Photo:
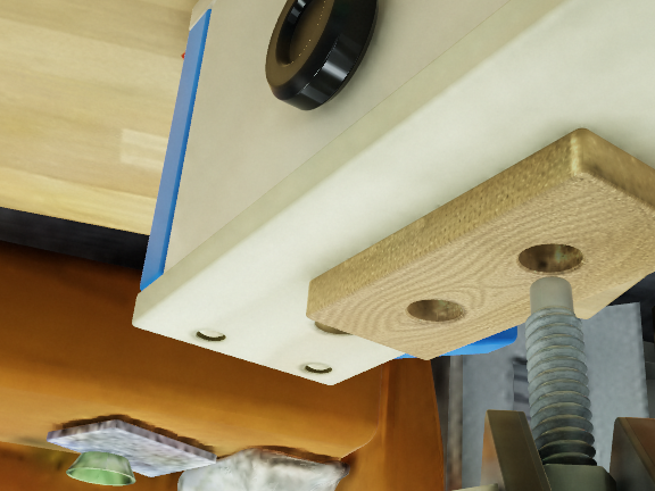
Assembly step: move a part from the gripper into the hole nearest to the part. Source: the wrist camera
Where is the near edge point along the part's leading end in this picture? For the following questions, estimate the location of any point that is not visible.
(549, 274)
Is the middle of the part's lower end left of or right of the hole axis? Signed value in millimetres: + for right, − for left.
0
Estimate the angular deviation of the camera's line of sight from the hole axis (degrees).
62.2°
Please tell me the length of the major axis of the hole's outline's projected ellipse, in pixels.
65 px
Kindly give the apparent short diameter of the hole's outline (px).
29 px
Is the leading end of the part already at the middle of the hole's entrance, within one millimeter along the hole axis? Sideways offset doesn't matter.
no
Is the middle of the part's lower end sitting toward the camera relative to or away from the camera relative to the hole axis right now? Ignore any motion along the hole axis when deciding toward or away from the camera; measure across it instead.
toward
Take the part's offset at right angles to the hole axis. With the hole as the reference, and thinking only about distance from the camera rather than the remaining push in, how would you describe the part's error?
Closer to the camera than the target
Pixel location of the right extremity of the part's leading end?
(571, 285)
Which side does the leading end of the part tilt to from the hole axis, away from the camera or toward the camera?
away
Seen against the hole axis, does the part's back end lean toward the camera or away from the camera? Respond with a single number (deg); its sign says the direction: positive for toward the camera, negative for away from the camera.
8.3
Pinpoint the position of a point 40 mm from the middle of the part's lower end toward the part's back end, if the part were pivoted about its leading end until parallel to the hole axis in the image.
(555, 482)
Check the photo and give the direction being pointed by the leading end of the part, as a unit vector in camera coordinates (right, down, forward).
[0.05, -0.82, 0.57]
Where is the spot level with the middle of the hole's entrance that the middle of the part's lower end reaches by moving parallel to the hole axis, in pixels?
(549, 255)
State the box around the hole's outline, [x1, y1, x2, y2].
[518, 244, 583, 274]
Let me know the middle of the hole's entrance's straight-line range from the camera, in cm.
19.5 cm
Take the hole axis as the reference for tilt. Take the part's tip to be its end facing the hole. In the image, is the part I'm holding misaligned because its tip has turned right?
No
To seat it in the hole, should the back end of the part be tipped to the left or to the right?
left
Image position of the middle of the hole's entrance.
(550, 260)
